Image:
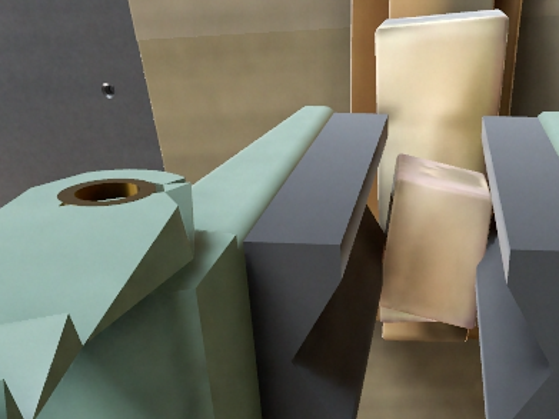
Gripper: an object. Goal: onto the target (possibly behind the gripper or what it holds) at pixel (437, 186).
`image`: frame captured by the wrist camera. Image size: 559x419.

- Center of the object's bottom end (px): (435, 227)
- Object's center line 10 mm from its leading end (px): (433, 251)
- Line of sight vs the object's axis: 19°
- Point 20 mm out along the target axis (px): (434, 229)
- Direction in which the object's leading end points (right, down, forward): [0.05, -0.47, 0.88]
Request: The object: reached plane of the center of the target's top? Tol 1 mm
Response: No
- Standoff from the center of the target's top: 2.8 mm
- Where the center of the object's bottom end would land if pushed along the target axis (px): (435, 221)
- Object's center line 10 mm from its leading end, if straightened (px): (433, 250)
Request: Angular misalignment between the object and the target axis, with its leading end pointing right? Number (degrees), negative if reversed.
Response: 0
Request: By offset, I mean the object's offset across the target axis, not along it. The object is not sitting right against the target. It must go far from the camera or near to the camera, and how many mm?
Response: Near to the camera, by 5.5 mm.
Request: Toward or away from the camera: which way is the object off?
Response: Away from the camera
